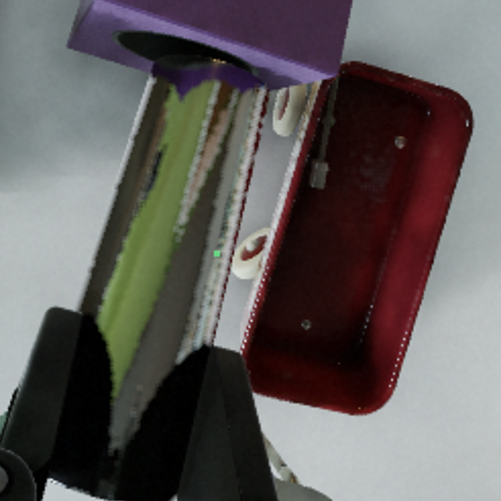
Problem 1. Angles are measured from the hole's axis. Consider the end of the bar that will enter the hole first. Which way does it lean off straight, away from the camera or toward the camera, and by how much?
Away from the camera, 10°
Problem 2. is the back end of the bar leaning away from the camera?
no
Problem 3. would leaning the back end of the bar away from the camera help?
yes
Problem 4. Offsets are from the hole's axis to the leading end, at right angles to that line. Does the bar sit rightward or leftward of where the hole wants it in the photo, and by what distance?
Rightward, 7.4 mm
